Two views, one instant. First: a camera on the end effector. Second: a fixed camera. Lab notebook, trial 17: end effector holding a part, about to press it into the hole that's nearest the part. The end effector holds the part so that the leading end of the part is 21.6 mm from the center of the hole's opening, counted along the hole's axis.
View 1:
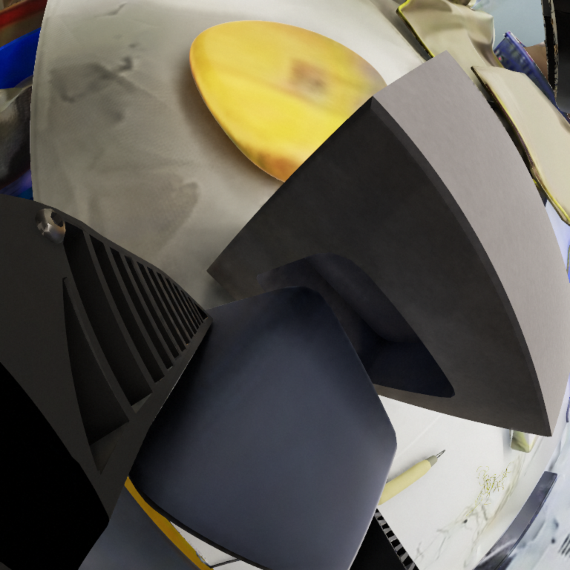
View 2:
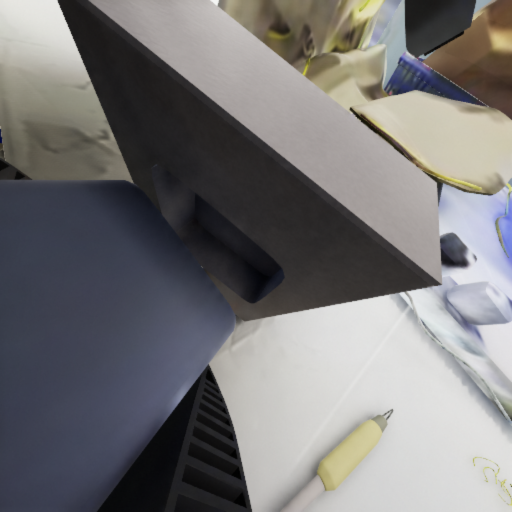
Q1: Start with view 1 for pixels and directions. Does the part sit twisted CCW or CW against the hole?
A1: It sits twisted 8° CW.
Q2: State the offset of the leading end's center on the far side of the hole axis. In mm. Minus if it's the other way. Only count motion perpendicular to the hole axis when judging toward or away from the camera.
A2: -0.1
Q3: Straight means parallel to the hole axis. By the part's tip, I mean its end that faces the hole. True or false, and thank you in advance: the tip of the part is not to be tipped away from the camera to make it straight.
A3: True
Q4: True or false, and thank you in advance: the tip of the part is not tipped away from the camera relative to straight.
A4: False
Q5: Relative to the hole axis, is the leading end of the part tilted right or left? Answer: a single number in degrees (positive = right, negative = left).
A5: -4
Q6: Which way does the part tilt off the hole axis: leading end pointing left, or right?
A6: Left
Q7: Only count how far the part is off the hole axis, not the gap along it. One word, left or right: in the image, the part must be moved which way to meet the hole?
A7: right
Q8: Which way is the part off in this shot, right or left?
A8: It's off to the left.
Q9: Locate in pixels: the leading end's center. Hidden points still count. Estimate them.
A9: [295, 382]
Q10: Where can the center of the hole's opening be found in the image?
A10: [352, 338]
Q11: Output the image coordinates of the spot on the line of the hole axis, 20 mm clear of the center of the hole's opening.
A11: [314, 389]
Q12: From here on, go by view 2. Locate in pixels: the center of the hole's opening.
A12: [213, 253]
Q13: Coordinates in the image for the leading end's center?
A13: [168, 282]
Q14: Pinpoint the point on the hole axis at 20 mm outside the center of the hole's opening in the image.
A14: [181, 285]
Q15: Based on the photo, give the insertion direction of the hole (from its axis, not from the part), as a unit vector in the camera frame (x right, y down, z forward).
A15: [0.54, -0.67, 0.51]
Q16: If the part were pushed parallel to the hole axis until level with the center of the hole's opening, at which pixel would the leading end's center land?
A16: [204, 248]
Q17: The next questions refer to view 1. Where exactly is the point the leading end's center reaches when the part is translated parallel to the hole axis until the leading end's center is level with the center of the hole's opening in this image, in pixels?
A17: [336, 327]
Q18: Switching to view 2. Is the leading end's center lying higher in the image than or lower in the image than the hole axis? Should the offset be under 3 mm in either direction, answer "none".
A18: Higher
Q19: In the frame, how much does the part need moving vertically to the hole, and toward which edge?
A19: 4.4 mm, toward the bottom edge
